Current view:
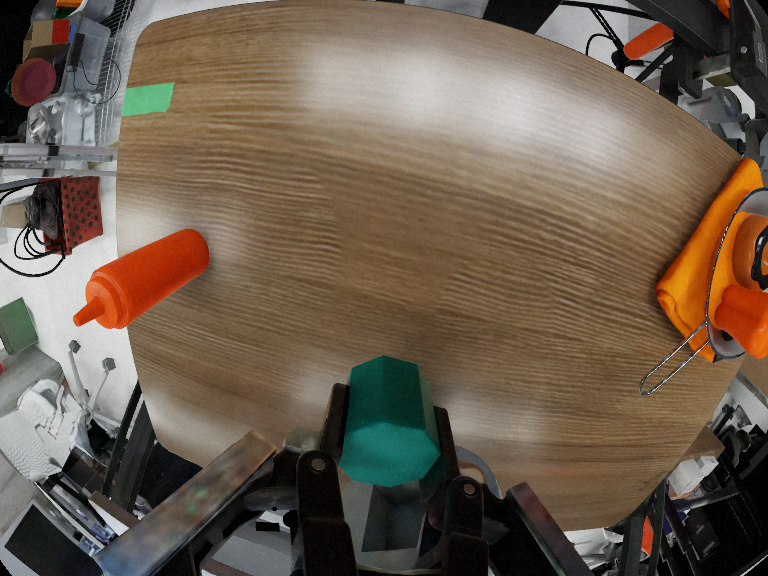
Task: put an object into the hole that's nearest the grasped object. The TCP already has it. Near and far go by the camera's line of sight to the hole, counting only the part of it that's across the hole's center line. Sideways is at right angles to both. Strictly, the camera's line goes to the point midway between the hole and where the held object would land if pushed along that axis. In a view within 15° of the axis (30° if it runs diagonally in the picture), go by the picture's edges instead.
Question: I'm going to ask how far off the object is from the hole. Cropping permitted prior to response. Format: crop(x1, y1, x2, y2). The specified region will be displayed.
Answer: crop(250, 316, 510, 576)
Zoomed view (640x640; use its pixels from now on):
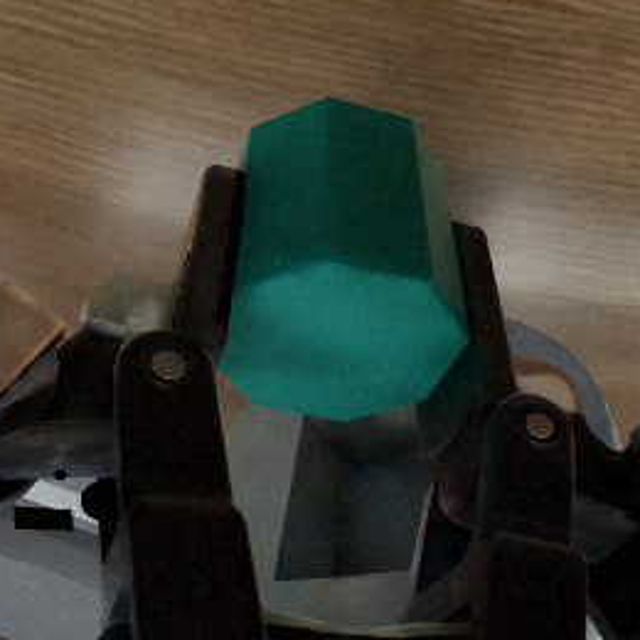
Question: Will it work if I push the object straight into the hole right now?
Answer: Not yet. Tilt the object's tail end 3 degrees right and 3 degrees away from the camera, pivoting on its leading end. Roll it 5 degrees clockwise, as seen from its tail end. Shift the object 17.7 mm left and 6.0 mm toward the camera. Then push it straight in.
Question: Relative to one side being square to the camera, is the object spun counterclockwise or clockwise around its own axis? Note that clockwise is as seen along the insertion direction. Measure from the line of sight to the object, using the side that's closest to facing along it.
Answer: clockwise
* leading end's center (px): (382, 321)
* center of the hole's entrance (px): (381, 479)
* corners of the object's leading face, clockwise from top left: (336, 260), (421, 230), (440, 396), (336, 425)
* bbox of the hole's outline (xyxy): [272, 376, 482, 581]
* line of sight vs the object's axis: 45 degrees
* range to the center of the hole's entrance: 16.7 cm
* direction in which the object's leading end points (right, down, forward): [0.45, 0.83, 0.33]
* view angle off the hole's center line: 39 degrees
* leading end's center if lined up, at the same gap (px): (311, 394)
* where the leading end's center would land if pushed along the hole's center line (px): (442, 412)
